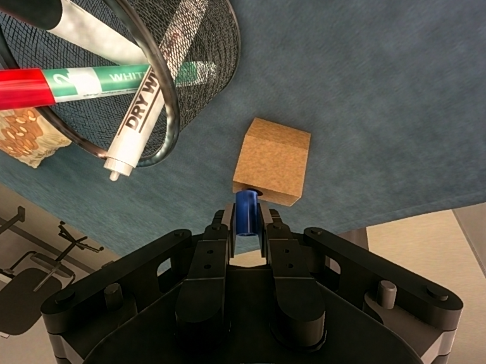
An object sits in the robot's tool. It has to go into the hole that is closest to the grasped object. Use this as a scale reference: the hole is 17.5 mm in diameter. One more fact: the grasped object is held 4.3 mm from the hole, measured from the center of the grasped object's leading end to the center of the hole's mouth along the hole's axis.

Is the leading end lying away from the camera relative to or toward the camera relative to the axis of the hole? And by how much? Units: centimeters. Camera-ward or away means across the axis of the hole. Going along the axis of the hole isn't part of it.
Unclear from this view: somewhere between 1.20 cm toward and 0.10 cm toward. I'd look again from closer, or from another side.
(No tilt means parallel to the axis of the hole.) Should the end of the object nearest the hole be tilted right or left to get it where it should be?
right
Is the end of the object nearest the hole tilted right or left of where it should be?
left
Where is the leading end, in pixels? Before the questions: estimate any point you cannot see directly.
(246, 193)
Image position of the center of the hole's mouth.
(252, 191)
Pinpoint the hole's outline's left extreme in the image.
(241, 189)
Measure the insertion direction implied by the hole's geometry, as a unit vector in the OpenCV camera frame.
[0.24, -0.91, 0.34]
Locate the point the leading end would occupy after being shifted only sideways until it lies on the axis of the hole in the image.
(250, 197)
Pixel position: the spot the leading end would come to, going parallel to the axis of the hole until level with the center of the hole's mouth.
(247, 188)
